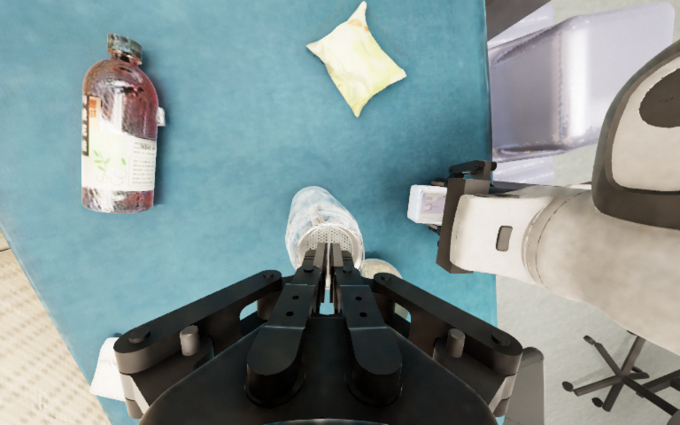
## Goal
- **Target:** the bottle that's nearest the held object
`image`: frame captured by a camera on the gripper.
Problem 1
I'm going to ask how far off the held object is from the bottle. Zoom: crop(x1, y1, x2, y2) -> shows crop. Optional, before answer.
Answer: crop(260, 180, 400, 320)
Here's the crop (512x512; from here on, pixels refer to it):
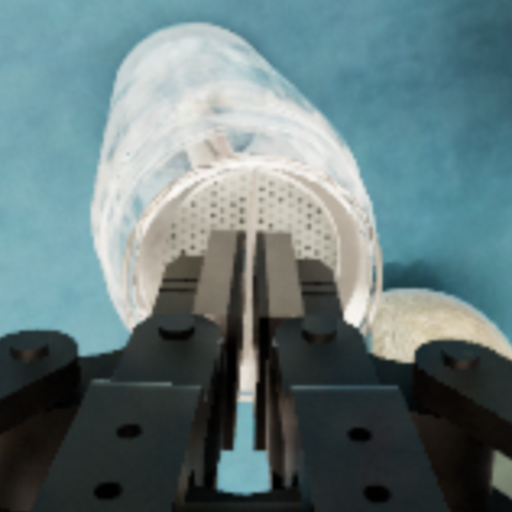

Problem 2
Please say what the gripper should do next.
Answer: Swing the held object's back end 4° right, pivoting on its leading end. Then guide it straight in.

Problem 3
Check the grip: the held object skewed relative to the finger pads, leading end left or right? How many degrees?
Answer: 4° left
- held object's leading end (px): [250, 257]
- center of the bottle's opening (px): [244, 254]
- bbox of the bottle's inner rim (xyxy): [117, 132, 364, 368]
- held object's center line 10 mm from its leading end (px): [252, 274]
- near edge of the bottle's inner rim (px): [204, 139]
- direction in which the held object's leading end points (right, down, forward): [-0.10, -0.19, 0.98]
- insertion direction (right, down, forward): [-0.17, -0.20, 0.97]
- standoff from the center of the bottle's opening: 4.5 mm
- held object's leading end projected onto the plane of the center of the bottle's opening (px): [247, 249]
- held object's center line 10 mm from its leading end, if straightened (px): [256, 275]
